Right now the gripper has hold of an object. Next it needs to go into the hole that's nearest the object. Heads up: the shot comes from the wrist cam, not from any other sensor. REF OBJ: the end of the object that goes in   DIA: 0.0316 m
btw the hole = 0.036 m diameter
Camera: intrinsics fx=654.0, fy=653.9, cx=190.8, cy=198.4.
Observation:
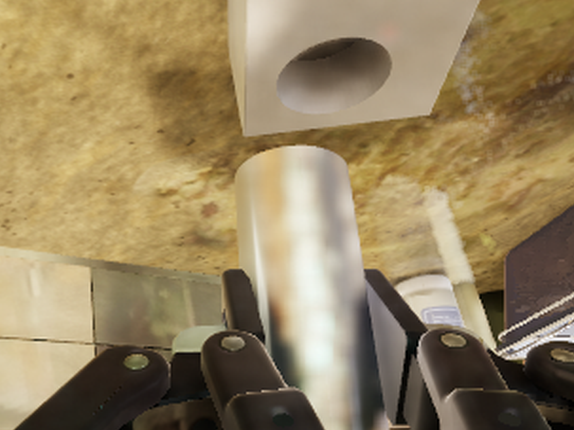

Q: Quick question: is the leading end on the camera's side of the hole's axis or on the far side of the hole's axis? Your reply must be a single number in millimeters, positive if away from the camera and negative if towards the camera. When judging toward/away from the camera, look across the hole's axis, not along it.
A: -9
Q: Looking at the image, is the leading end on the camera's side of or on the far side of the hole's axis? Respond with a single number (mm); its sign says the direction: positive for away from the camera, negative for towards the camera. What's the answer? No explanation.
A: -9
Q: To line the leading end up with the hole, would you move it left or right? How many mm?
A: right, 18 mm
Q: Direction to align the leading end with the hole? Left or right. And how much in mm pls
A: right, 18 mm
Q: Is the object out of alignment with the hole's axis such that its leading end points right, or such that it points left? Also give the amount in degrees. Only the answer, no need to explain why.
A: right, 5°
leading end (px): [290, 174]
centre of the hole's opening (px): [333, 78]
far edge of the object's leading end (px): [298, 200]
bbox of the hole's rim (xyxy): [276, 37, 391, 113]
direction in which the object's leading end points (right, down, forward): [-0.02, -0.88, 0.48]
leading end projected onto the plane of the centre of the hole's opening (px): [270, 77]
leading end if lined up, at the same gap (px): [359, 173]
